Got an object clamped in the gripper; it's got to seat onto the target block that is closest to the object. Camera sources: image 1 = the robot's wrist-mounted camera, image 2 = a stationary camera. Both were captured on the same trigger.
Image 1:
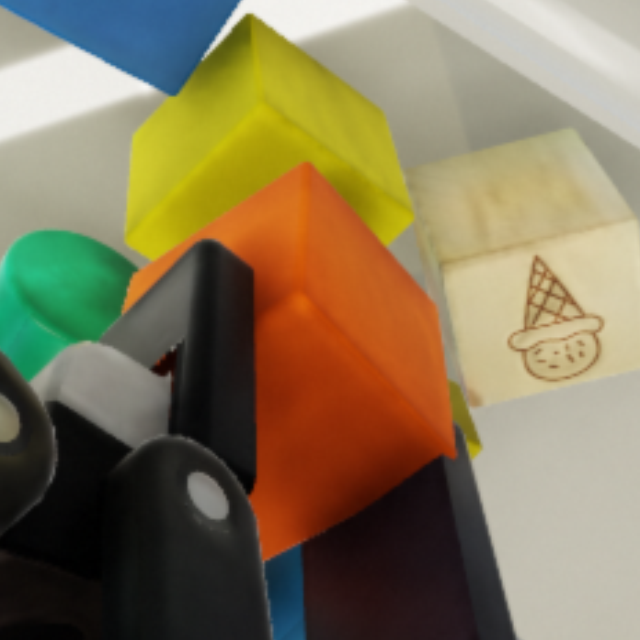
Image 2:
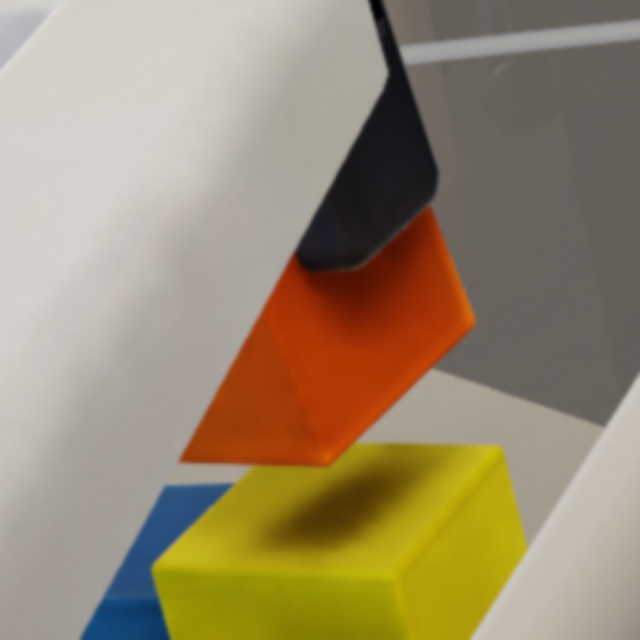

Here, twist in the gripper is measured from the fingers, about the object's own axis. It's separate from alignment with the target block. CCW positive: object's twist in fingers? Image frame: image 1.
-9°
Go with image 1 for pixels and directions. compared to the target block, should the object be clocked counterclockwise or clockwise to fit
counterclockwise
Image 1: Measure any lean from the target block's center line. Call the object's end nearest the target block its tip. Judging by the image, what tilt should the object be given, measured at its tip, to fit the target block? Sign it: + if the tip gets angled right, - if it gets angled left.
-8°
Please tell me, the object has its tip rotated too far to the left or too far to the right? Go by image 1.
Too far to the right.
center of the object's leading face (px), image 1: (284, 288)
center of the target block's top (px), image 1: (272, 233)
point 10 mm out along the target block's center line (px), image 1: (279, 275)
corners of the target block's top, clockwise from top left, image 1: (261, 101), (421, 220), (282, 350), (122, 246)
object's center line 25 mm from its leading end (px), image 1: (279, 425)
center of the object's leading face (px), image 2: (307, 393)
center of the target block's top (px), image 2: (330, 500)
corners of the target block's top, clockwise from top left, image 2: (145, 561), (273, 436), (508, 441), (392, 570)
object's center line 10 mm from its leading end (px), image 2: (276, 315)
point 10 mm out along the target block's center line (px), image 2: (311, 419)
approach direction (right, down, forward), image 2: [0.19, 0.93, 0.33]
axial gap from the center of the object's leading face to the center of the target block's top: 13.0 mm
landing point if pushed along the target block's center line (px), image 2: (332, 499)
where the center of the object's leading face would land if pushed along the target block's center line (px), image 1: (274, 232)
